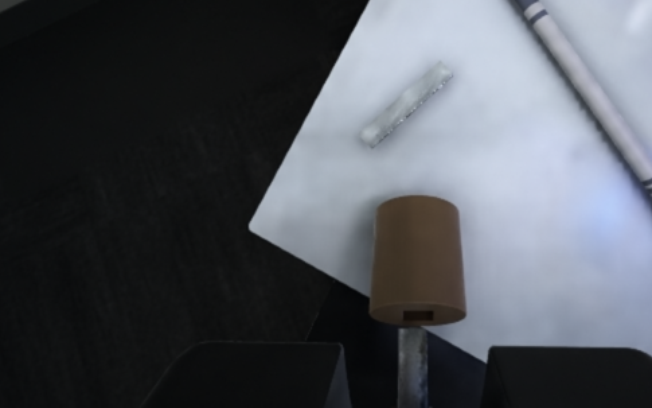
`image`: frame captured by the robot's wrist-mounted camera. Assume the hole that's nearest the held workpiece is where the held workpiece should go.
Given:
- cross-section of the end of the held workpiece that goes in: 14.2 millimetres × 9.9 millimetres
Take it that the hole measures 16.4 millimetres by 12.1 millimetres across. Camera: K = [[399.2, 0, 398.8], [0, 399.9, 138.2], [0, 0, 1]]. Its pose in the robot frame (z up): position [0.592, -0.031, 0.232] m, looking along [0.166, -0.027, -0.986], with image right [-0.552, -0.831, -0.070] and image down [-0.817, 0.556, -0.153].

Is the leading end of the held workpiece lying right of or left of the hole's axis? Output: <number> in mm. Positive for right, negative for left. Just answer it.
-2
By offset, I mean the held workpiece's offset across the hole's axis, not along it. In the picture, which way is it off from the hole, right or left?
left
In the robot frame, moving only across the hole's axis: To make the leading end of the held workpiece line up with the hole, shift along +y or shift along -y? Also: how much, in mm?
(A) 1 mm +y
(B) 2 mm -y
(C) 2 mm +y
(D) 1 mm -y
B
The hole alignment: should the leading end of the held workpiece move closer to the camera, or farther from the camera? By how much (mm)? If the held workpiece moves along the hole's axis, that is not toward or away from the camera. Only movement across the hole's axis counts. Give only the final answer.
0 mm
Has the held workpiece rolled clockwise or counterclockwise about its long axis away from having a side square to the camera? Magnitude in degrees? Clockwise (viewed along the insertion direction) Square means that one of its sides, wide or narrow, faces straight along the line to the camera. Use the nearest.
2.6° clockwise
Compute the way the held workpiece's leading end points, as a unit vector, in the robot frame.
[0.80, -0.52, -0.28]
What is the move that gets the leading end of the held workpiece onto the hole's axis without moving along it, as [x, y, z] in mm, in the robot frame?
[-1.3, -1.8, -0.1]
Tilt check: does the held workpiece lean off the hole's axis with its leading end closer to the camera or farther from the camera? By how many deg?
11.1° closer
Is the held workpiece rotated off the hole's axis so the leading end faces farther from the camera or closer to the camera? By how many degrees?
11.1° closer
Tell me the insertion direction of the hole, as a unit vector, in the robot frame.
[0.75, -0.48, -0.46]
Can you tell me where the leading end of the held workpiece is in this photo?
(412, 327)
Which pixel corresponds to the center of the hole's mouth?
(417, 315)
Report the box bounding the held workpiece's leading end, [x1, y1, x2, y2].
[398, 327, 426, 328]
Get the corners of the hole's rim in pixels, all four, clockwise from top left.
(400, 310), (433, 310), (433, 320), (403, 320)
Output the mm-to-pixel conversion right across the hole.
2.6
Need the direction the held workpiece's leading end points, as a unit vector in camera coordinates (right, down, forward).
[0.01, -0.90, 0.43]
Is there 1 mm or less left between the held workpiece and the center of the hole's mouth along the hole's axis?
no
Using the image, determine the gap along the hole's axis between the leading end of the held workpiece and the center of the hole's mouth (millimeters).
4
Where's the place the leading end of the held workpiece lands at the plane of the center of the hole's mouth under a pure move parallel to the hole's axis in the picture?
(412, 315)
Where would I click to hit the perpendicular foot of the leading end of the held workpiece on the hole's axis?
(417, 328)
